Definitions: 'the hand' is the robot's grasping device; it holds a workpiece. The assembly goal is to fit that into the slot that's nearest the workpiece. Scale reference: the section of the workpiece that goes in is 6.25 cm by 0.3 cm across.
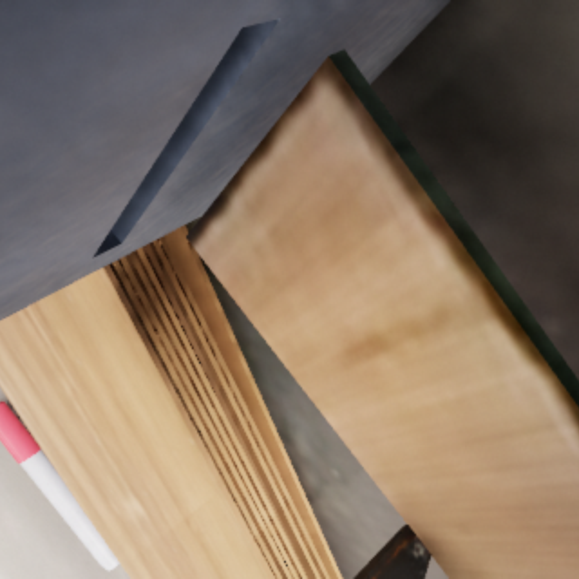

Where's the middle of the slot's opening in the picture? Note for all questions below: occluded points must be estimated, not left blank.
(166, 164)
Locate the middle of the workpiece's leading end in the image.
(245, 165)
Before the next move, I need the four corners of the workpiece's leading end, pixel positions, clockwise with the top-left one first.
(327, 54), (343, 47), (197, 230), (185, 237)
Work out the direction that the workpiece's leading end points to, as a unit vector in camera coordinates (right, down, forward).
[-0.58, -0.80, -0.12]
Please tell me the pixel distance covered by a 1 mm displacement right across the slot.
6.4
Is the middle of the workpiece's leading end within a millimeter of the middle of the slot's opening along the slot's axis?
No
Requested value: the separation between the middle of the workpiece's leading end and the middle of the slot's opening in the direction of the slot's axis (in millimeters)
7.3 mm
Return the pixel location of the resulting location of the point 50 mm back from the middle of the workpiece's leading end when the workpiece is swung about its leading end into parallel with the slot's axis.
(426, 403)
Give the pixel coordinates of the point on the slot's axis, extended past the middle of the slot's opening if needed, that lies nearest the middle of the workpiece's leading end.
(194, 201)
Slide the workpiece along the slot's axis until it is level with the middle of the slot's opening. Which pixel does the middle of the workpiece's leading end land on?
(217, 128)
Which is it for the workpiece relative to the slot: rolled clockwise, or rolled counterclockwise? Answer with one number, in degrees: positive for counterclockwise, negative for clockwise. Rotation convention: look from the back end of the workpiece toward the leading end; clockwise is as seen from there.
8
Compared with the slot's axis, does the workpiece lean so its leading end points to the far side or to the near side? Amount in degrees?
Near side, 1°
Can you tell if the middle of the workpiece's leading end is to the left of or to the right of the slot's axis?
Right
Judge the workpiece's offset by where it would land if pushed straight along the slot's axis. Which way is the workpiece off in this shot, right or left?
It's off to the right.
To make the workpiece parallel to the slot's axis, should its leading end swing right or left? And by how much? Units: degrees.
Left, 1°
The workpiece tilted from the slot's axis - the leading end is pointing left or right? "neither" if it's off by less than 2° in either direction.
neither
